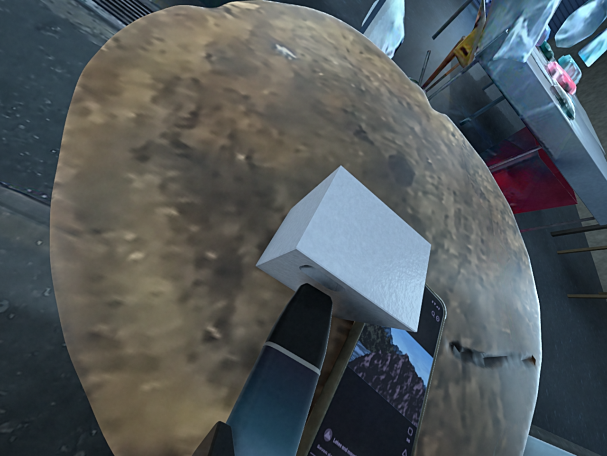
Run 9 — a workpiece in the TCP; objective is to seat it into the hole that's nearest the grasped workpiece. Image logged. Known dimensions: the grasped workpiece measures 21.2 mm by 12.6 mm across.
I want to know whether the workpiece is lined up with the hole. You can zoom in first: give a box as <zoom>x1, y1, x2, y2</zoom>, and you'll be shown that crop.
<zoom>140, 146, 450, 456</zoom>
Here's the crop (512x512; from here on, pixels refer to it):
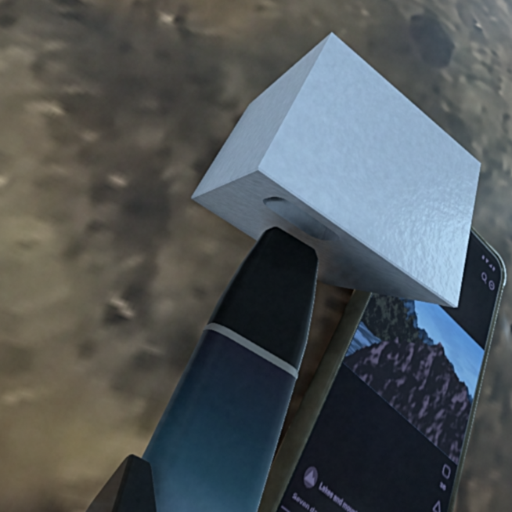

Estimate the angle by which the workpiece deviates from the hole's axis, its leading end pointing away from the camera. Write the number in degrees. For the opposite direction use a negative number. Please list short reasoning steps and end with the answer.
If it were straight, the workpiece would be seen about 76° from end-on
It's seen about 65° from end-on
Its tail end leans 76 - 65 = 11° towards the camera, so its leading end points away from the camera
Final answer: 11

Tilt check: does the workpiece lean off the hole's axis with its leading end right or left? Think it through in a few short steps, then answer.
Leading end at (292, 240)
30 mm back along its center line: (243, 365)
If it were straight, that would be at (239, 363)
The difference has a component of 4.6 px right
At about 4.74 px/mm, that's 4.6 / 4.74 = 1.0 mm
Its tail end leans asin(1.0 / 30) = 2° that way, so its leading end points left
Final answer: left

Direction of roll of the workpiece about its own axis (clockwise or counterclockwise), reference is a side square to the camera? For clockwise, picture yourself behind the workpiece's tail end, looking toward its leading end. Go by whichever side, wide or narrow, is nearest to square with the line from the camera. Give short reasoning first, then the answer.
Across its leading end, its midline runs from (268, 225) to (317, 254)
Square to the camera, that would run from (266, 228) to (319, 252)
So it's rolled about 16° clockwise
Final answer: clockwise

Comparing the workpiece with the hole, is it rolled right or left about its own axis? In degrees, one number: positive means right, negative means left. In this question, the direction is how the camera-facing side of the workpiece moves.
-12

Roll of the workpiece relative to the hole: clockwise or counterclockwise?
counterclockwise
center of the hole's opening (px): (300, 219)
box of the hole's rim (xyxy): [262, 196, 338, 240]
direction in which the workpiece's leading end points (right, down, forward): [0.38, -0.67, 0.63]
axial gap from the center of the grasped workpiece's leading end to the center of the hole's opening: 5.2 mm
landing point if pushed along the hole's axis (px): (300, 222)
